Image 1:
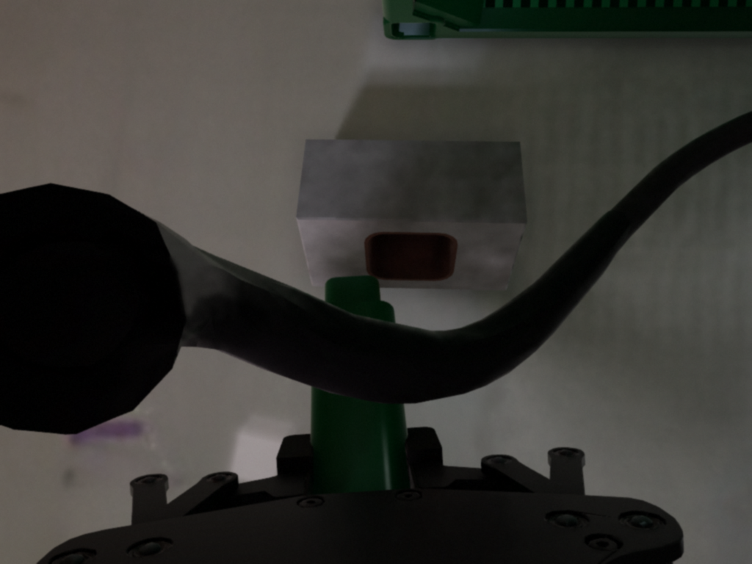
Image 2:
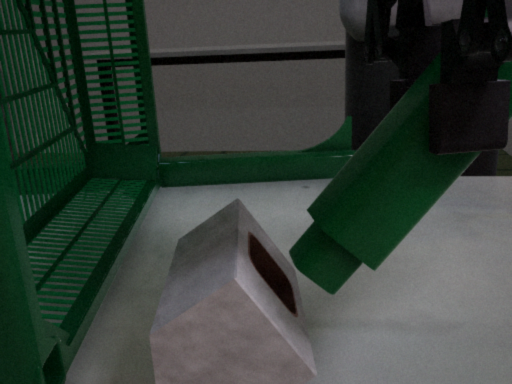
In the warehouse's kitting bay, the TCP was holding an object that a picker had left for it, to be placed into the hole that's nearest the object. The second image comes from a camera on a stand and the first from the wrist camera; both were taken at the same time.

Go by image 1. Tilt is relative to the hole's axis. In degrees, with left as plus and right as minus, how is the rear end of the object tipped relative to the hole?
-6°
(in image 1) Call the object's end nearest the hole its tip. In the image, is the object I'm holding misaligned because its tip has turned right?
No
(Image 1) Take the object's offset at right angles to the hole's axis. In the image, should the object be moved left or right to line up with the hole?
Right
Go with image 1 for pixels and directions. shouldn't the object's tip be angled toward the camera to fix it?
yes
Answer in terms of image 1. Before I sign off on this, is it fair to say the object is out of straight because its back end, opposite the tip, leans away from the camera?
No
